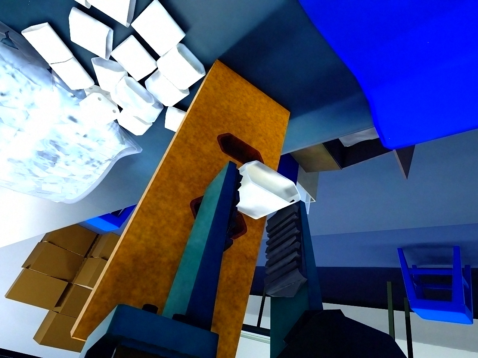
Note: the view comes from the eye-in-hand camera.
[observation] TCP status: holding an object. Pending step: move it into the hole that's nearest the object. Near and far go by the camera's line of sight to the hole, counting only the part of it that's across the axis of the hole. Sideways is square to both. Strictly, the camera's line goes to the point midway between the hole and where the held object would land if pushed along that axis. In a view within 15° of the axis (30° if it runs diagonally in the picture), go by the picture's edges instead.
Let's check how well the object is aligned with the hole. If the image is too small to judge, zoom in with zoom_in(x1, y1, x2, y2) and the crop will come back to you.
zoom_in(160, 160, 280, 280)
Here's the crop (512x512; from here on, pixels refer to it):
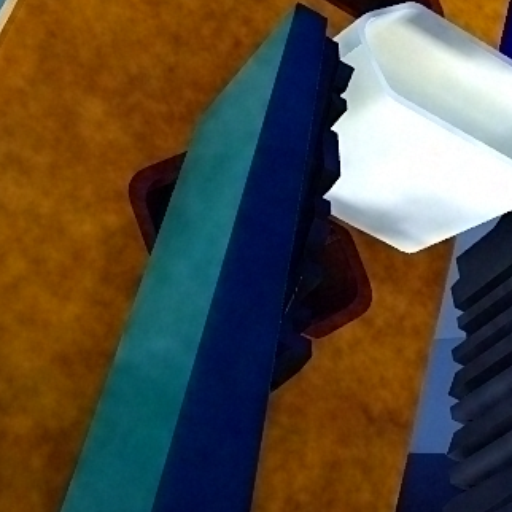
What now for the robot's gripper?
Shift the object 2.5 mm toward the bottom of the picture. Then guide it straight in.
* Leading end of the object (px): (347, 175)
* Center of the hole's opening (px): (255, 244)
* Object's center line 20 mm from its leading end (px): (429, 127)
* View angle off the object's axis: 36.1°
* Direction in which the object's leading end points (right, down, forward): [-0.50, 0.36, 0.78]
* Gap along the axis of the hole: 29.7 mm
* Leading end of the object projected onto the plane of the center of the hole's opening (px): (249, 229)
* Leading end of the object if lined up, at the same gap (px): (354, 192)
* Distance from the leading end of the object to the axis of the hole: 2.5 mm
